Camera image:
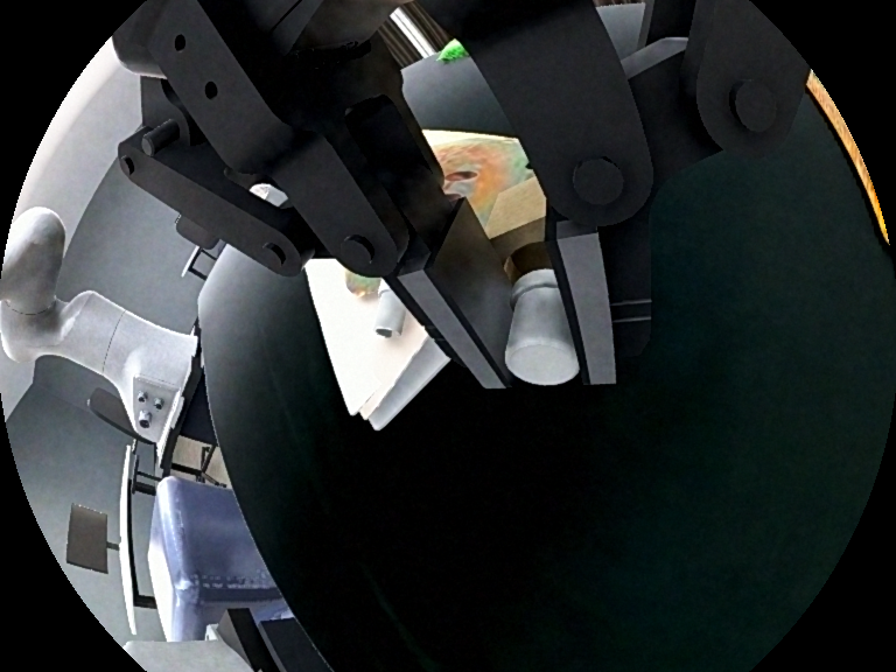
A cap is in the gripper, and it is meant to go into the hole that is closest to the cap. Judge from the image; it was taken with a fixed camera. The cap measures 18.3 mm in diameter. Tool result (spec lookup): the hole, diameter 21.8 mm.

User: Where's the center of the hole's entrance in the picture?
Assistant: [548, 280]

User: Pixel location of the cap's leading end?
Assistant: [549, 299]

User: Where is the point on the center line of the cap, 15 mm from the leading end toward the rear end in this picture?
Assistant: [544, 350]

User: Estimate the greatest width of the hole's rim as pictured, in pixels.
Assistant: 92 px

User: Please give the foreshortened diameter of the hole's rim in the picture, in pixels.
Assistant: 70 px

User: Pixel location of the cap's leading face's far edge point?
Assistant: [546, 325]

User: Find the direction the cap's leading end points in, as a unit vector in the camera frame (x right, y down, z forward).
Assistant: [0.28, -0.76, 0.59]

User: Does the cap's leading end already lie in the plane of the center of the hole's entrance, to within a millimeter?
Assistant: No

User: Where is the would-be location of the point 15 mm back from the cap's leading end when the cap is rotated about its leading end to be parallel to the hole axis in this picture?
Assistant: [542, 351]

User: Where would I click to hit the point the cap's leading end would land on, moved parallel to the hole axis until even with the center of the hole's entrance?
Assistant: [550, 289]

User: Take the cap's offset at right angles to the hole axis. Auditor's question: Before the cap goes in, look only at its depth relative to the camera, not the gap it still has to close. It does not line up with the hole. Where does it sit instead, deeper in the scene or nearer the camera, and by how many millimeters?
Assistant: Deeper in the scene, 2.8 mm

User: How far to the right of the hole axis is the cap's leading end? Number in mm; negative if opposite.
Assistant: 0.8

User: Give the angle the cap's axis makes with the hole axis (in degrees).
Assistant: 2°
